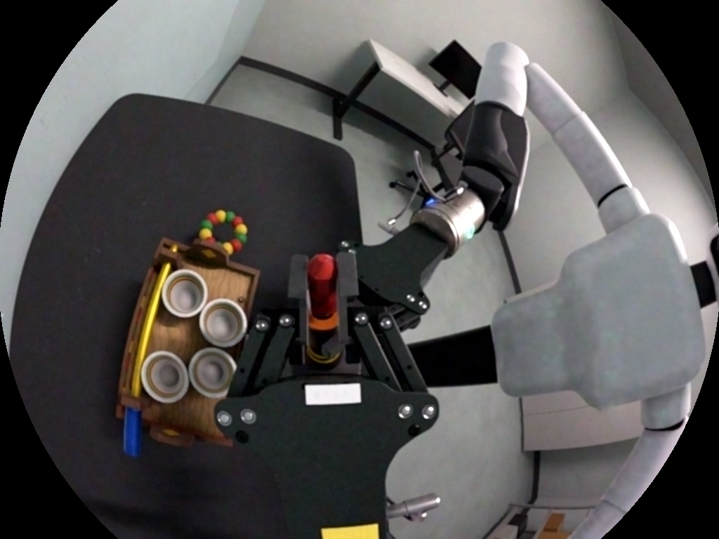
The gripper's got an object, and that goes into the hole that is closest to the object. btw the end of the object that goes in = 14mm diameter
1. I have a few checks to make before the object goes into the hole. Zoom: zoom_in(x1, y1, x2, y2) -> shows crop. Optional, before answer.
zoom_in(240, 230, 380, 370)
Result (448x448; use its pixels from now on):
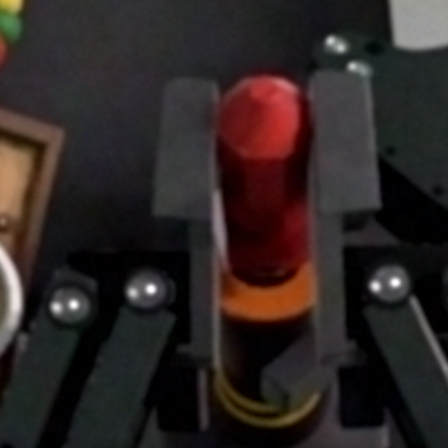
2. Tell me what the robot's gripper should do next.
Swing the object's tail end 7 degrees away from the camera, pivoting on its leading end. Move the object 1 mm left and 4 mm away from the camera. Then slide it straight in.
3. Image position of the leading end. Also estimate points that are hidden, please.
(266, 245)
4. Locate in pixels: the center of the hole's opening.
(262, 253)
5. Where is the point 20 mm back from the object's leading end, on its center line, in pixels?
(265, 189)
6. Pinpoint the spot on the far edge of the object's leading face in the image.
(265, 212)
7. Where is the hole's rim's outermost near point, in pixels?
(264, 287)
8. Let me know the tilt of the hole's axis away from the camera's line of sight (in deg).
32
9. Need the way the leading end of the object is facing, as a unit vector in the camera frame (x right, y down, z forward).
[-0.11, 0.57, 0.81]
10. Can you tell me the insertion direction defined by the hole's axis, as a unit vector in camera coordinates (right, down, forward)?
[-0.10, 0.66, 0.74]
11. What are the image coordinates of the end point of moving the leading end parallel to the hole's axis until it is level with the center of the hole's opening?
(267, 270)
